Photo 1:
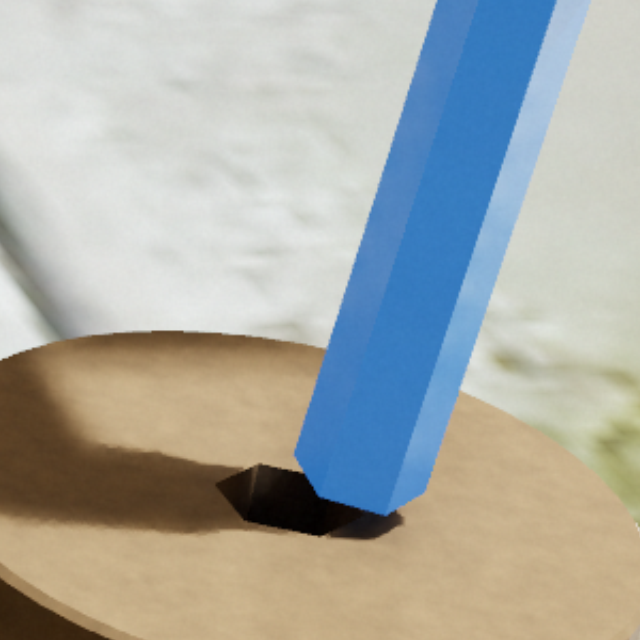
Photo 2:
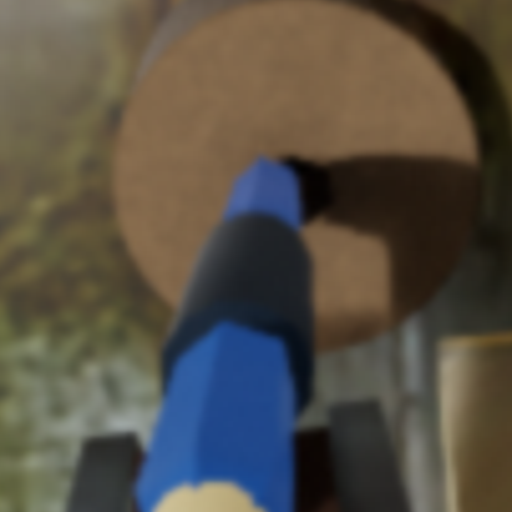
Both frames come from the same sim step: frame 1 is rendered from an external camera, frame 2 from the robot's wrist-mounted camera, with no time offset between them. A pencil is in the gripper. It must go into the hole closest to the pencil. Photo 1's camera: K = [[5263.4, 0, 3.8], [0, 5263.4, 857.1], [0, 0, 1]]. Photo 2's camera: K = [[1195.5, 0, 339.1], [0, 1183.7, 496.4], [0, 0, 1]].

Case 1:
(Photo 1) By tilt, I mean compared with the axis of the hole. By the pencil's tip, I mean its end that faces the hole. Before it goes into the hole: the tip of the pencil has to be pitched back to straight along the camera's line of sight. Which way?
Toward the lens
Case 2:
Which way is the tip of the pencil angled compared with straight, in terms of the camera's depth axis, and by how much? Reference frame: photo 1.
Away from the camera, 7.3°
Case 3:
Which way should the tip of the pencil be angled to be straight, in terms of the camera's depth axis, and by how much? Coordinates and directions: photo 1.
Toward the camera, 7.3°
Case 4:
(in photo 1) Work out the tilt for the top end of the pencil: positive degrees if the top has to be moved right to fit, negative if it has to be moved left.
-4.5°
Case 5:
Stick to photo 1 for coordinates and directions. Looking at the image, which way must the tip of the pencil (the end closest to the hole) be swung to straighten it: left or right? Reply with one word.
right
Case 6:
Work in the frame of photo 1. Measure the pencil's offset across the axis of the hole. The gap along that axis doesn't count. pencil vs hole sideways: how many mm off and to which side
4 mm, right
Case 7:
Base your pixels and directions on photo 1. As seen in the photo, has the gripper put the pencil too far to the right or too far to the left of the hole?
It has put it too far to the right.
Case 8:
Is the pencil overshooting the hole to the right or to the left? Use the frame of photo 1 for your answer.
right
